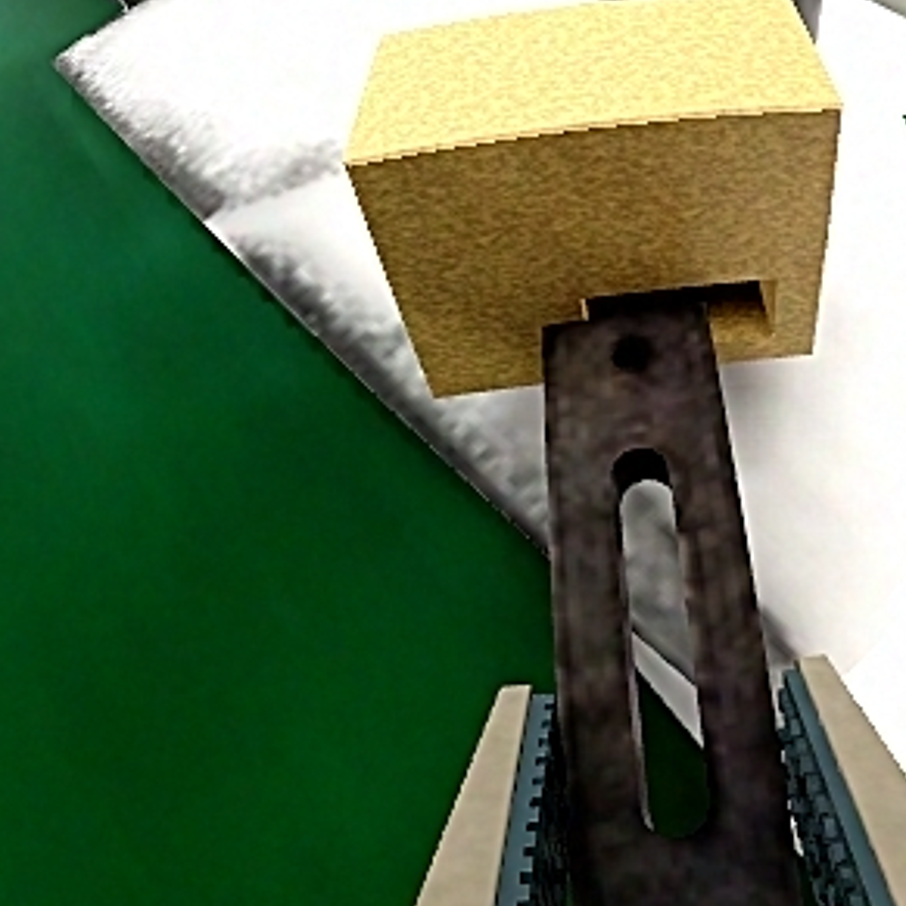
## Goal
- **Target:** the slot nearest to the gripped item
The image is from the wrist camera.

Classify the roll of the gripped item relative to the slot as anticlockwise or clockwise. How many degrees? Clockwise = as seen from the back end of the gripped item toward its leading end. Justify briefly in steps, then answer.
Across its leading end, its midline runs from [548, 343] to [707, 319]
Matched to the slot, that would run from [547, 340] to [707, 322]
So it's rolled about 4° anticlockwise
Answer: Anticlockwise, 4 deg
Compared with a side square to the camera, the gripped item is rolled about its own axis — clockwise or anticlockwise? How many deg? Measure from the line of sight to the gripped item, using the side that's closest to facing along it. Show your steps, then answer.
Across its leading end, its midline runs from [548, 343] to [707, 319]
Square to the camera, that would run from [546, 339] to [707, 323]
So it's rolled about 4° anticlockwise
Answer: Anticlockwise, 4 deg
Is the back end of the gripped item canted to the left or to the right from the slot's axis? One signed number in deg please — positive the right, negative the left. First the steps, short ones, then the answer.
Leading end at [627, 331]
50 mm back along its center line: [652, 576]
If it were straight, that would be at [655, 571]
The difference has a component of 3.1 px to the left
At about 6.5 px/mm, that's 3.1 / 6.5 = 0.5 mm
Its back end leans asin(0.5 / 50) = 1° that way, so its leading end points to the right
Answer: -1
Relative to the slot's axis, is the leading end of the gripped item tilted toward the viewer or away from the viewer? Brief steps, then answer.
If it were straight, the gripped item would be seen about 47° from end-on
It's seen about 49° from end-on
Its back end leans 49 - 47 = 2° away from the viewer, so its leading end points toward the viewer
Answer: Toward
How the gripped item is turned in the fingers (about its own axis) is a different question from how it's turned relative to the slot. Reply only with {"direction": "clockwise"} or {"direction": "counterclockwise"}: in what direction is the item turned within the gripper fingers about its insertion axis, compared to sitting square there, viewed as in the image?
{"direction": "counterclockwise"}
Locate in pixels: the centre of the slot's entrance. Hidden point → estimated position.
[680, 318]
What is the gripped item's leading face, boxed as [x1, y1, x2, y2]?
[542, 300, 709, 360]
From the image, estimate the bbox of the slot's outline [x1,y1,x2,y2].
[580, 278, 777, 356]
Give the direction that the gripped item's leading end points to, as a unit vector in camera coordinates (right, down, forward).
[-0.10, -0.86, 0.50]
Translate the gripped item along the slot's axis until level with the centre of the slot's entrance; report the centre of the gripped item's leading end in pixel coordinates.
[626, 324]
